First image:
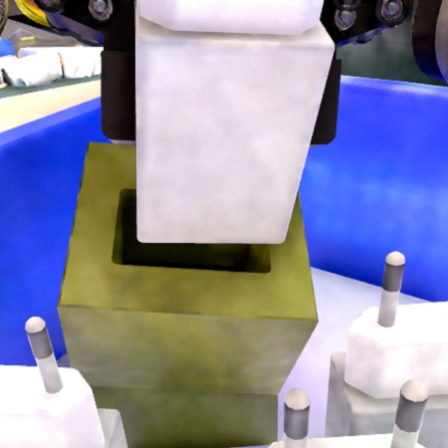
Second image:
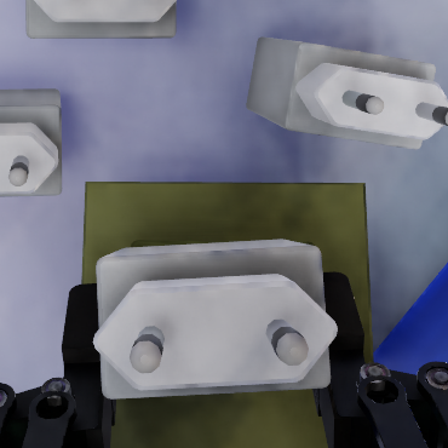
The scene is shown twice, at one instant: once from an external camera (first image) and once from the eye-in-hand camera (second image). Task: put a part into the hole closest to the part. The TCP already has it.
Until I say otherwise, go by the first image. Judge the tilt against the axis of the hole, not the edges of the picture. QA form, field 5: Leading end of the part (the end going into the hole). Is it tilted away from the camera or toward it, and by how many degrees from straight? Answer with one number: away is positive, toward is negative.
-8°
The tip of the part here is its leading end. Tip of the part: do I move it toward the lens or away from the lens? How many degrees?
Away from the lens, 8°
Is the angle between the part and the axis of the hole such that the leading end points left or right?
Right
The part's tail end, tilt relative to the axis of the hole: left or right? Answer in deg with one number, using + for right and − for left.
-2
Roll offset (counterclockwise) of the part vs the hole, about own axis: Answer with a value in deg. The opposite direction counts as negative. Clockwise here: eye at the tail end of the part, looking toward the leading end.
+4
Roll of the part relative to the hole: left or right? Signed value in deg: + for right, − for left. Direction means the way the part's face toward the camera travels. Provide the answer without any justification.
+4
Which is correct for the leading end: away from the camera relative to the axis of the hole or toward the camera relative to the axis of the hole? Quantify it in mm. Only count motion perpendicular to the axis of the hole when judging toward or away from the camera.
0 mm
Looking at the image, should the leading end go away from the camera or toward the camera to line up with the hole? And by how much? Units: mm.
0 mm
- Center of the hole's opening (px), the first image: (192,228)
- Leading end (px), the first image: (207,215)
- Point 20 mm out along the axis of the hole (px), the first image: (199,174)
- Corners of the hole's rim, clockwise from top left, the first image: (120,188), (264,197), (271,273), (110,264)
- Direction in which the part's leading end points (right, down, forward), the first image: [-0.06, 0.69, 0.72]
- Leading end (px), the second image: (206,296)
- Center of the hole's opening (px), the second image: (222,303)
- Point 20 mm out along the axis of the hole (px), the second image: (224,296)
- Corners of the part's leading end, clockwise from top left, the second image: (118,248), (289,238), (297,346), (123,355)
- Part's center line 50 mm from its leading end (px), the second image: (212,323)
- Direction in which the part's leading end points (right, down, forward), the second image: [0.03, 0.13, 0.99]
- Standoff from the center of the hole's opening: 6 mm
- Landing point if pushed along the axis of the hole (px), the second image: (206,298)
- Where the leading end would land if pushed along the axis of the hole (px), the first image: (205,232)
